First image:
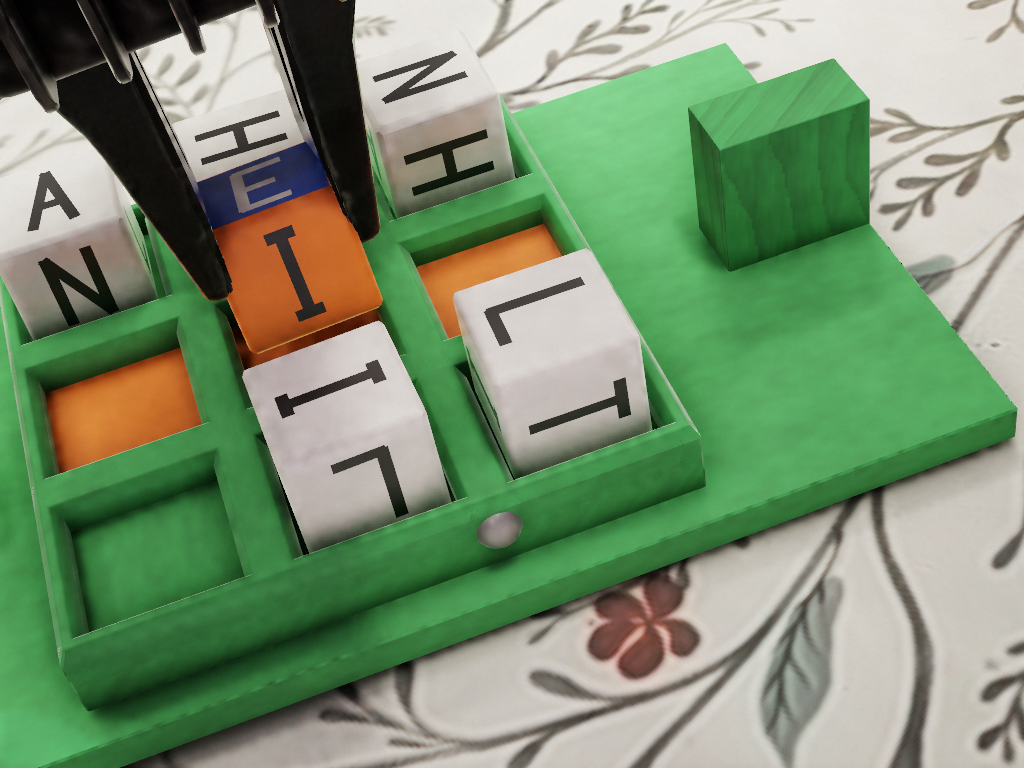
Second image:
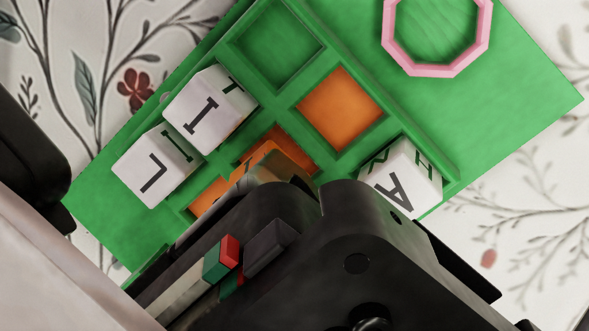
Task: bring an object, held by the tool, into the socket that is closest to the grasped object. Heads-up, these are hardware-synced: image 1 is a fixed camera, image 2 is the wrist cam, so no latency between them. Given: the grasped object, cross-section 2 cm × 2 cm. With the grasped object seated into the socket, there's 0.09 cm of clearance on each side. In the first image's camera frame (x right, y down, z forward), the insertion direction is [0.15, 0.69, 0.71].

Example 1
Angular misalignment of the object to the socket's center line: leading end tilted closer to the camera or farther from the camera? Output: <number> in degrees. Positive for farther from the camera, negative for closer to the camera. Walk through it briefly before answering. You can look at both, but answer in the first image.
If it were straight, the object would be seen about 49° from end-on
It's seen about 63° from end-on
Its tail end leans 63 - 49 = 14° farther from the camera, so its leading end points closer to the camera
So: -14
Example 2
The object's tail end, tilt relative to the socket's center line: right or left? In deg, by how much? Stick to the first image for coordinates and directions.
Left, 3 degrees
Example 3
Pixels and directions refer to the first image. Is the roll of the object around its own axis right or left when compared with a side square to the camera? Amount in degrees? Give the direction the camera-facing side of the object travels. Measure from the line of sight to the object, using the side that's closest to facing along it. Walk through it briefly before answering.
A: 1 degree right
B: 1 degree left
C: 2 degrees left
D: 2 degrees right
Across its leading end, its midline runs from [245, 327] to [374, 278]
Square to the camera, that would run from [245, 328] to [373, 277]
So it's rolled about 2° left
So: C
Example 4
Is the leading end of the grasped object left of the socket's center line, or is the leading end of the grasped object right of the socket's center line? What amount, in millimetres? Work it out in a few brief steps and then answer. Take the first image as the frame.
Leading end at [309, 302], socket at [307, 328]
Gap along the axis ≈ 4.3 mm
Pushed straight in, it lands at [316, 323]
Its miss has a component of 10.5 px right
Scale that way ≈ 6.82 px/mm
Offset = 10.5 / 6.82 = 1.5 mm
So: Right, 1.5 mm
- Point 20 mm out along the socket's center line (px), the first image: [272, 225]
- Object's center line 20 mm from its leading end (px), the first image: [261, 184]
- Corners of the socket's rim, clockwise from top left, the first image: [215, 304], [362, 255], [404, 352], [247, 406]
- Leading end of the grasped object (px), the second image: [270, 174]
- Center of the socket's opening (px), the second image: [275, 167]
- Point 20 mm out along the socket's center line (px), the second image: [260, 188]
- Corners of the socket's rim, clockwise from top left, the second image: [230, 163], [275, 121], [323, 171], [276, 211]
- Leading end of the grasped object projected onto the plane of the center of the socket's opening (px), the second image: [273, 170]
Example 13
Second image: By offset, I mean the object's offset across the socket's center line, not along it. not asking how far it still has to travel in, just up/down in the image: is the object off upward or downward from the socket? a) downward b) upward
a
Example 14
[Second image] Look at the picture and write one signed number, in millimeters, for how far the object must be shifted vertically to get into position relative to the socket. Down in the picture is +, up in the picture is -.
-1.2 mm
